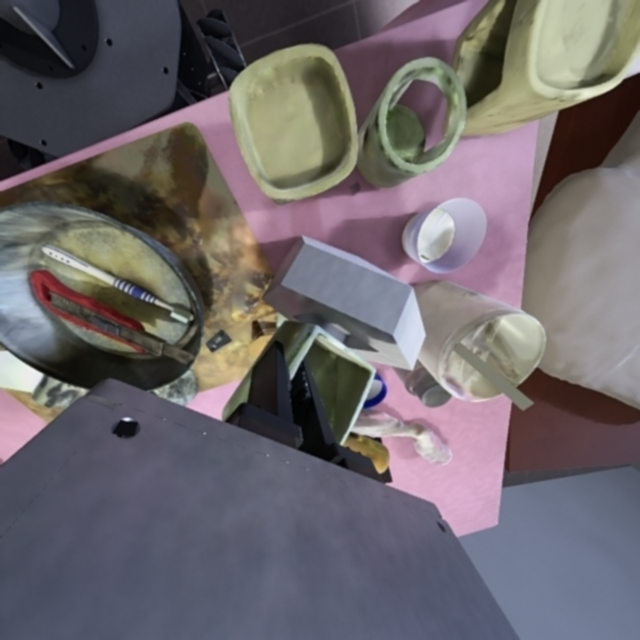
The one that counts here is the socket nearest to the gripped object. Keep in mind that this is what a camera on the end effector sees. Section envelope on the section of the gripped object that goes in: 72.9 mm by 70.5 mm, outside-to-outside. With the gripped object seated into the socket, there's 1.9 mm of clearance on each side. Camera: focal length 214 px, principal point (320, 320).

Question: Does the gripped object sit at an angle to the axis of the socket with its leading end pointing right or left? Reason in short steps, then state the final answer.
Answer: Leading end at (327, 342)
20 mm back along its center line: (315, 362)
If it were straight, that would be at (317, 363)
The difference has a component of 1.7 px left
At about 1.18 px/mm, that's 1.7 / 1.18 = 1.4 mm
Its tail end leans asin(1.4 / 20) = 4° that way, so its leading end points right
Answer: Right
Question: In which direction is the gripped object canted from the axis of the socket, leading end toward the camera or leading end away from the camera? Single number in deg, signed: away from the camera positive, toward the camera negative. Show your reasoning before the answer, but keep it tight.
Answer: If it were straight, the gripped object would be seen about 81° from end-on
It's seen about 81° from end-on
Its tail end leans 81 - 81 = 0°
Answer: 0
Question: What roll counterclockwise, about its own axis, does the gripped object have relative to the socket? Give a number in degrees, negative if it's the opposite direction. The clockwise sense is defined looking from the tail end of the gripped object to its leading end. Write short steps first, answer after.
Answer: Across its leading end, its midline runs from (297, 320) to (353, 360)
Matched to the socket, that would run from (295, 320) to (355, 361)
So it's rolled about 6° clockwise
Answer: -6
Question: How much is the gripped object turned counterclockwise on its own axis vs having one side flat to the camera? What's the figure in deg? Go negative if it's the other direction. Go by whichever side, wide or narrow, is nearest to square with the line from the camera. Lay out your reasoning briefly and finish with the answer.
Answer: Across its leading end, its midline runs from (297, 320) to (353, 360)
Square to the camera, that would run from (293, 322) to (362, 362)
So it's rolled about 31° clockwise
Answer: -31
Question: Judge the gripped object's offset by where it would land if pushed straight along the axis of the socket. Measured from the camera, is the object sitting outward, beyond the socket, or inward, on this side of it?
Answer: Inward
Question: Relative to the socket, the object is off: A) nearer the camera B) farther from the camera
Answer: A
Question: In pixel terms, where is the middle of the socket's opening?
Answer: (331, 332)
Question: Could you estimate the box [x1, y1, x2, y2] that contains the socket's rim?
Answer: [289, 311, 382, 353]
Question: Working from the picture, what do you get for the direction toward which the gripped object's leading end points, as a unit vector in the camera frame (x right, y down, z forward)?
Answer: [0.51, -0.83, 0.22]
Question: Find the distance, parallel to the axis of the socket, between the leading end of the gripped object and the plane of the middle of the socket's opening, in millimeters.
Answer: 15.3 mm
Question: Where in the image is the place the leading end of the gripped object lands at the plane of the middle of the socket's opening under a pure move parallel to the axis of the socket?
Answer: (335, 326)
